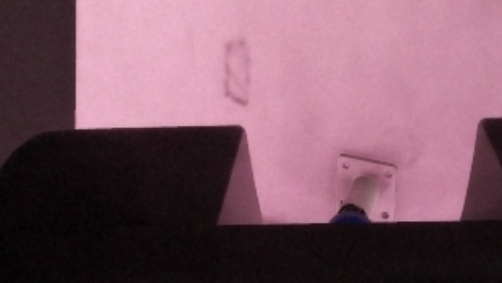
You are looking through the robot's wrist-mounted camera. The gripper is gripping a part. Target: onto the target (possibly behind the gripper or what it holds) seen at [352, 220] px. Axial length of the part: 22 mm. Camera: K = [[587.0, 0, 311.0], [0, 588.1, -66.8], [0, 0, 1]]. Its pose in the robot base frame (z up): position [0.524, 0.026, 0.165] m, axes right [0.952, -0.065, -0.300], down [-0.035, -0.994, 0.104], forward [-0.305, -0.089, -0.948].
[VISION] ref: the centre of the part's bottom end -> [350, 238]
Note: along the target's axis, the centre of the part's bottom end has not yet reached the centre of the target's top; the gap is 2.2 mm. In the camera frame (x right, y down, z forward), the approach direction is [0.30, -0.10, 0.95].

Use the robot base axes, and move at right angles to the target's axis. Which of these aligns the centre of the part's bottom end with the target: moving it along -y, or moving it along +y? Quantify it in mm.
3.8 mm +y
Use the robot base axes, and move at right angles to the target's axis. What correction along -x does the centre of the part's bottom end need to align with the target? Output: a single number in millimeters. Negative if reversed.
-0.2
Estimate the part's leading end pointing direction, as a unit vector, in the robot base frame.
[-0.27, -0.16, -0.95]
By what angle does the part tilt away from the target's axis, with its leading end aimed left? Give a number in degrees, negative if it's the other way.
11
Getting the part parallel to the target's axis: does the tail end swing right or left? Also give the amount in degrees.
11 deg left
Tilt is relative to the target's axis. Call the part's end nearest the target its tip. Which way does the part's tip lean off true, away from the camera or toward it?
Away
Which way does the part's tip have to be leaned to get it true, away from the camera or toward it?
Toward
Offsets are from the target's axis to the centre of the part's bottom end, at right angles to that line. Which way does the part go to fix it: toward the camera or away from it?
Toward the camera, 3.6 mm.
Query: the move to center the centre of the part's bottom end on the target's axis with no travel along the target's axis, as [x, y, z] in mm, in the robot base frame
[0.2, 3.8, 0.0]
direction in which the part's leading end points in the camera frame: [0.04, 0.07, 1.00]
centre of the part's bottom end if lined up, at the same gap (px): [350, 224]
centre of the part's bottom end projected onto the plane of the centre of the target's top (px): [352, 233]
